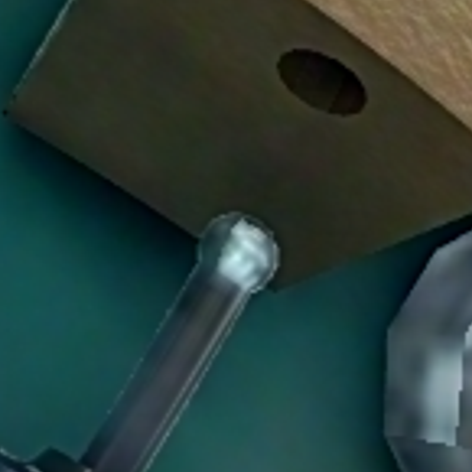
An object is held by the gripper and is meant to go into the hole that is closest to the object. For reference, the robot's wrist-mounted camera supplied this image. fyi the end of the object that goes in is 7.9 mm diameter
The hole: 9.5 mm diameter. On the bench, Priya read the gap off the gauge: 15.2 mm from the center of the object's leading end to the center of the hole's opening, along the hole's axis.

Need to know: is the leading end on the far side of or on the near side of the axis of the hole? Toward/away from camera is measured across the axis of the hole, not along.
far side
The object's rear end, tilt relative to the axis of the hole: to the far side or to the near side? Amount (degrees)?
far side, 8 degrees
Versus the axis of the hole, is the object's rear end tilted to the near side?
no
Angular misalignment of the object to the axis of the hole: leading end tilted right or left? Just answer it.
right
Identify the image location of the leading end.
(255, 222)
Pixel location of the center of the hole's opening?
(321, 83)
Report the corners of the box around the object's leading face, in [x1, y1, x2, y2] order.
[227, 202, 284, 241]
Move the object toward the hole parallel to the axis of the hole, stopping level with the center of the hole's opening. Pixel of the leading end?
(310, 106)
